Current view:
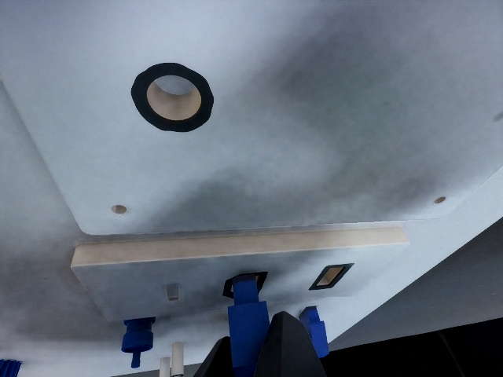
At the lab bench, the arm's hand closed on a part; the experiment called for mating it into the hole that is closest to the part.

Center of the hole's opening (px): (243, 286)
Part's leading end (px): (244, 285)
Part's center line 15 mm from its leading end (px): (249, 329)
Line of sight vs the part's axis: 67 deg
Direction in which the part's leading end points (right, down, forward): [-0.14, -0.73, 0.67]
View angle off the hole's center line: 68 deg
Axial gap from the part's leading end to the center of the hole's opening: 3.0 mm
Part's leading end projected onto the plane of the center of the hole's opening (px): (242, 277)
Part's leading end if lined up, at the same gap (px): (245, 294)
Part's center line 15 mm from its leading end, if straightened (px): (250, 329)

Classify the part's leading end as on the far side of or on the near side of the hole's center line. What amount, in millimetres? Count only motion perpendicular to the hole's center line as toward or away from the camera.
8.8 mm to the near side

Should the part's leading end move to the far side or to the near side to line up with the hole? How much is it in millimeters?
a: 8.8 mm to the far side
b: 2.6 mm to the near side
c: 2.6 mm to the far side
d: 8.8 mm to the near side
a
